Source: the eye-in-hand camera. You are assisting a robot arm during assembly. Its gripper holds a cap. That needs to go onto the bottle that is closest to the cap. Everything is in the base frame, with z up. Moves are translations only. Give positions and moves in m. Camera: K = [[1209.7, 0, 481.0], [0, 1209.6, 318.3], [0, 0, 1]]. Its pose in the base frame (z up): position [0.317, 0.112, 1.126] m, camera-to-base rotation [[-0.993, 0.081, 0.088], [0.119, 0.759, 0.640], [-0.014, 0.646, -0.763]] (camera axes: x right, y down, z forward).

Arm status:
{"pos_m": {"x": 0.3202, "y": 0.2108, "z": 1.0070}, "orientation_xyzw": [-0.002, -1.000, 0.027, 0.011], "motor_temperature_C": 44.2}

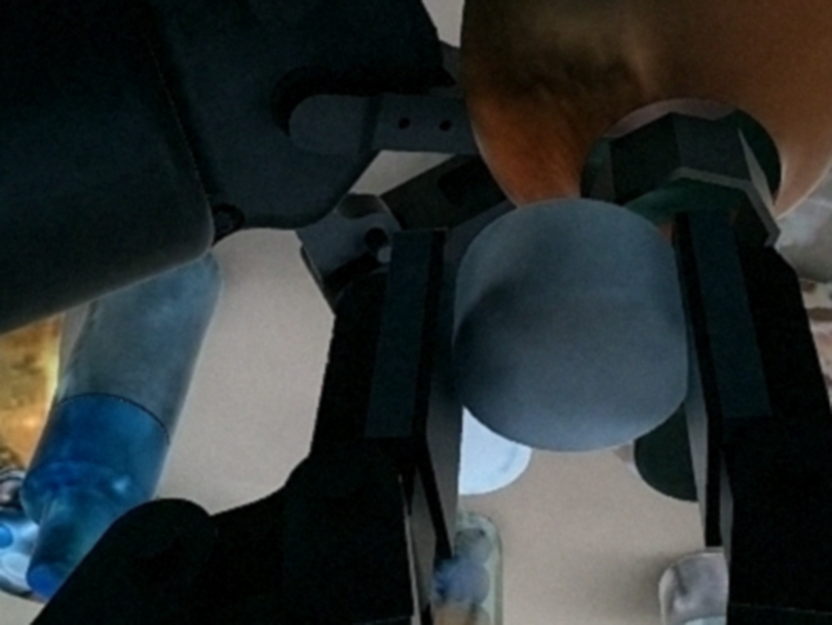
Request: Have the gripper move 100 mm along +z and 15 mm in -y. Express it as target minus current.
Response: {"x": 0.0000, "y": -0.0150, "z": 0.1000}
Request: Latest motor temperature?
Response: 44.2 C
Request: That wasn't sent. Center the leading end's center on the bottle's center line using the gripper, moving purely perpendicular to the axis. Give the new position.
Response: {"x": 0.3043, "y": 0.2087, "z": 1.0070}
